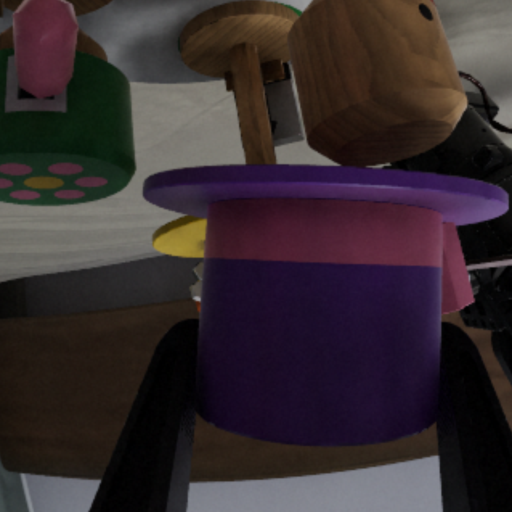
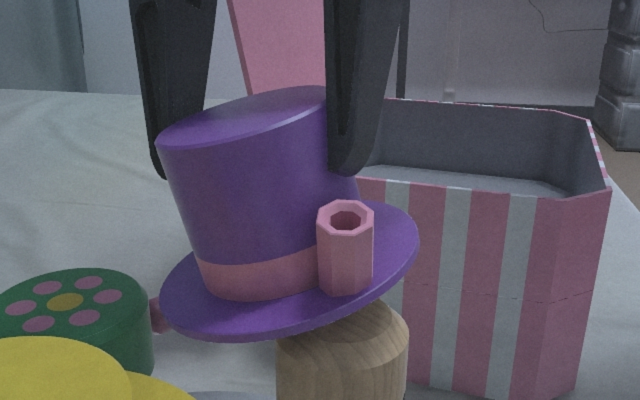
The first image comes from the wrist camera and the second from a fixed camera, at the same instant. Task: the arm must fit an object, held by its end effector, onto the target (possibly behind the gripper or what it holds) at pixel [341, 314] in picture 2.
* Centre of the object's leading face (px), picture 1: (325, 201)
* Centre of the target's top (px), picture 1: (393, 145)
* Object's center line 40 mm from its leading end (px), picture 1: (317, 388)
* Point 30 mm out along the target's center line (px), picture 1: (426, 274)
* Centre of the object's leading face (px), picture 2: (289, 264)
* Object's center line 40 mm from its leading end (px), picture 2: (250, 134)
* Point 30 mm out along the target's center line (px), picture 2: (344, 215)
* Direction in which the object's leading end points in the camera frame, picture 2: [0.25, 0.90, 0.35]
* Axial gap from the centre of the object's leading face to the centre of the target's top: 10.3 mm
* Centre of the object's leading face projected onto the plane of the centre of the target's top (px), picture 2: (290, 294)
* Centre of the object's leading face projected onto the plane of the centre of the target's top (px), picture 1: (316, 156)
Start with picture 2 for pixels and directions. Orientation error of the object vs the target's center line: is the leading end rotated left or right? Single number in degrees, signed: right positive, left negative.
+14.6
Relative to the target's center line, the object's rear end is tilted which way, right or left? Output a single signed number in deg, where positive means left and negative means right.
+14.6
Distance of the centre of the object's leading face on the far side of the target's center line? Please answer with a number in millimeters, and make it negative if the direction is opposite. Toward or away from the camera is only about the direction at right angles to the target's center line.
+10.5
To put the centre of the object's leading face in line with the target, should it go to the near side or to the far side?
Near side
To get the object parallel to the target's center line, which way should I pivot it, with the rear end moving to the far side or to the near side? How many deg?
Near side, 0.6°
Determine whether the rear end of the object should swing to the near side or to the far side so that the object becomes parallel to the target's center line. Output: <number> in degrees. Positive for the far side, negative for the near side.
-0.6
